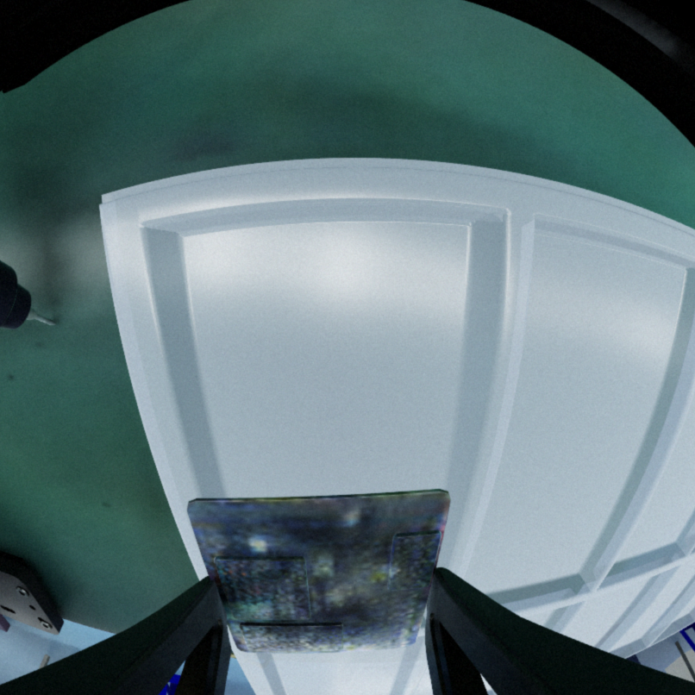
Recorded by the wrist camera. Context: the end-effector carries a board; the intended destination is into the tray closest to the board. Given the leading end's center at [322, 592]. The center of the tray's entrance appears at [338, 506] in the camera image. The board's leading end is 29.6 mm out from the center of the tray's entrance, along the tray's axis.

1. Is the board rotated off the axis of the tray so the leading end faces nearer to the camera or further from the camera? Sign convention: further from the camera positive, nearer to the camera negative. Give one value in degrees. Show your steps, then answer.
If it were straight, the board would be seen about 55° from end-on
It's seen about 53° from end-on
Its back end leans 55 - 53 = 2° nearer to the camera, so its leading end points further from the camera
So: 2
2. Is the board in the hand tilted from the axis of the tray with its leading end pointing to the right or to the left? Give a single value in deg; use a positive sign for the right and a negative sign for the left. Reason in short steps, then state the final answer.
Leading end at [322, 592]
10 mm back along its center line: [323, 623]
If it were straight, that would be at [323, 624]
The difference has a component of 0.0 px to the left
At about 4.09 px/mm, that's 0.0 / 4.09 = 0.0 mm
Its back end leans asin(0.0 / 10) = 0° that way
So: 0
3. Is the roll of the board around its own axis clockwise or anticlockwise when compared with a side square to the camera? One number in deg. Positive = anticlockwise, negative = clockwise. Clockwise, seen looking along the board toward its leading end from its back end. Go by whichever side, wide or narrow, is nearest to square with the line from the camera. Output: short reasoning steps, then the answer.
Across its leading end, its midline runs from [215, 591] to [430, 584]
Square to the camera, that would run from [215, 590] to [430, 585]
So it's rolled about 1° anticlockwise
So: 1
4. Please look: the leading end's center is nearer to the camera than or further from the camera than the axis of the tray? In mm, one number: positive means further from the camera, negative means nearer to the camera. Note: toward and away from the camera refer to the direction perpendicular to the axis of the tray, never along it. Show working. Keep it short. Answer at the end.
Leading end at [322, 592], tray at [338, 506]
Gap along the axis ≈ 29.6 mm
Pushed straight in, it lands at [321, 516]
Its miss has a component of 9.3 px further from the camera
Scale that way ≈ 2.3 px/mm
Offset = 9.3 / 2.3 = 4.0 mm
So: 4.0
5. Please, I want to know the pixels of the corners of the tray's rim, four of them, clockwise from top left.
[142, 225], [508, 212], [430, 628], [247, 637]
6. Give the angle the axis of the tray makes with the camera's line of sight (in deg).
42°
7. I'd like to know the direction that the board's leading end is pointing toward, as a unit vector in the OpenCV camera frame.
[0.00, -0.45, 0.89]
